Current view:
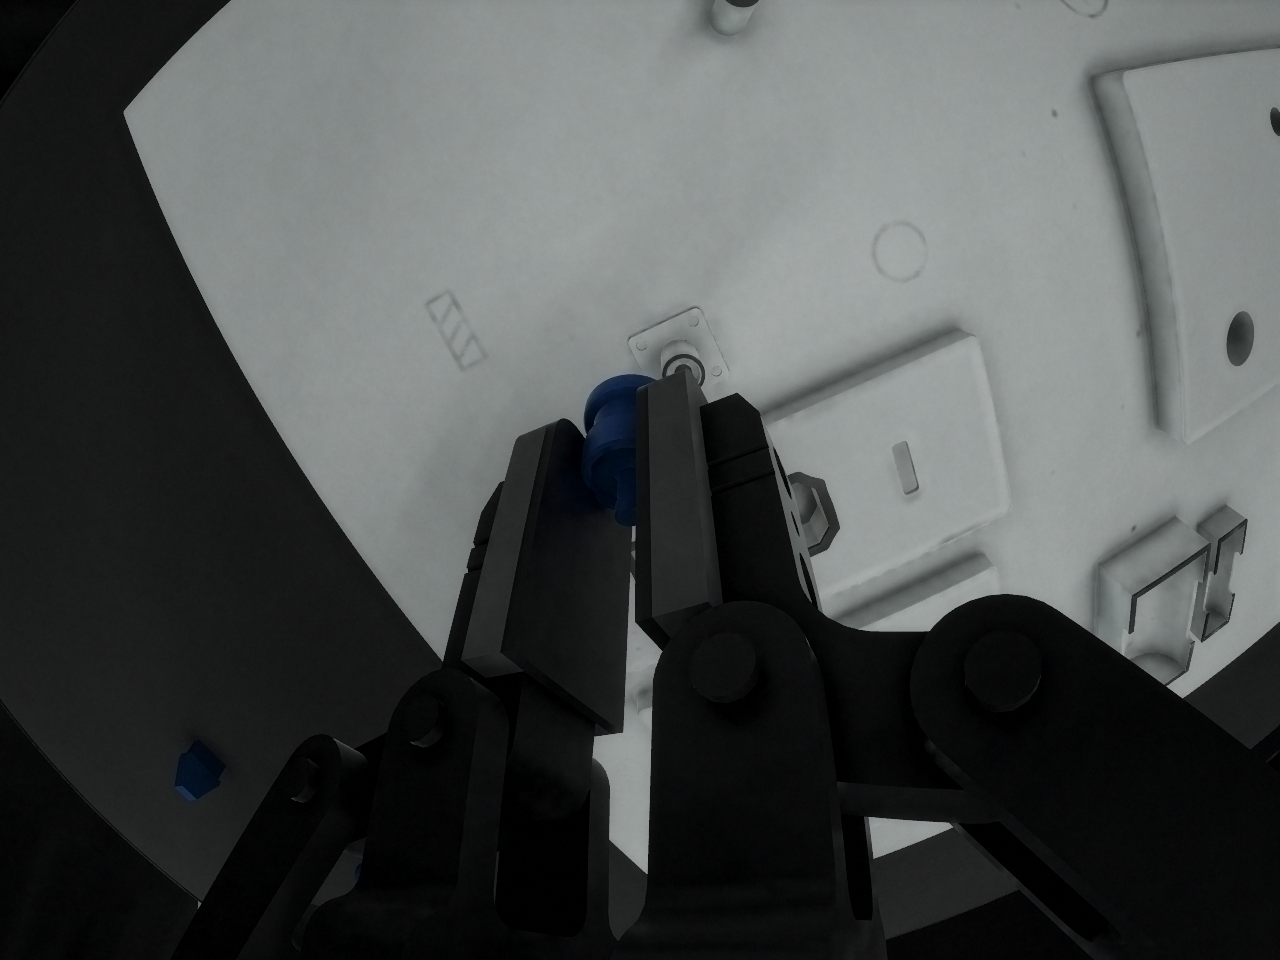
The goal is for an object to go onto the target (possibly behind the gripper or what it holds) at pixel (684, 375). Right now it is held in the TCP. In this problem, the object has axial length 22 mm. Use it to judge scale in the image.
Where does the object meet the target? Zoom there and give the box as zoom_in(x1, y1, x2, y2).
zoom_in(490, 280, 730, 520)
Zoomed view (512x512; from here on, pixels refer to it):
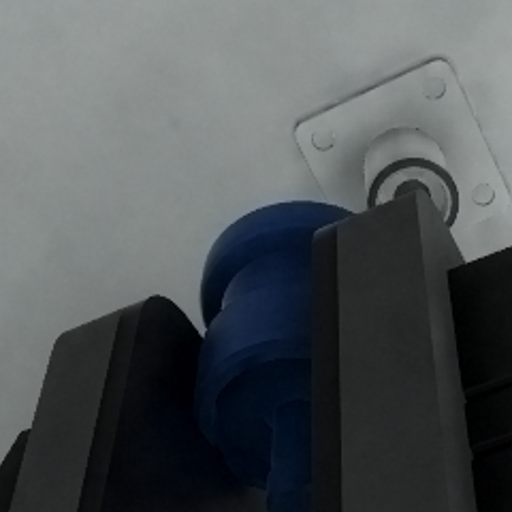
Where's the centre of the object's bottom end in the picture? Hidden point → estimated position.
(304, 282)
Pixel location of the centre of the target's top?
(413, 203)
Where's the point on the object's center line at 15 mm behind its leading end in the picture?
(296, 424)
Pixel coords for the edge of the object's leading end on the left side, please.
(202, 281)
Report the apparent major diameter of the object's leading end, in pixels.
202 px
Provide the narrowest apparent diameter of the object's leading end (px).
162 px
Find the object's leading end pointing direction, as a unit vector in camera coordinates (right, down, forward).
[0.02, -0.68, 0.74]
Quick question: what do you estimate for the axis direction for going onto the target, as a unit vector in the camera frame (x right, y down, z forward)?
[0.01, -0.41, 0.91]
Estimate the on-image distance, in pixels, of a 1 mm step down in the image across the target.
10.6
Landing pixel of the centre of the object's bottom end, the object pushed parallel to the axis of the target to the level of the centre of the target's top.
(309, 194)
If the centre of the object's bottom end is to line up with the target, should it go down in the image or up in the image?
down
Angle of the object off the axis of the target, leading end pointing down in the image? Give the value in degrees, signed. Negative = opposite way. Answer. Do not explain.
-18.2
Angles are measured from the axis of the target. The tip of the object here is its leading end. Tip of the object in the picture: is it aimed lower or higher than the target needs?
higher
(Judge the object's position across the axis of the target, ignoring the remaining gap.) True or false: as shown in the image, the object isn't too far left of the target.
False
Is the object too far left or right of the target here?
left
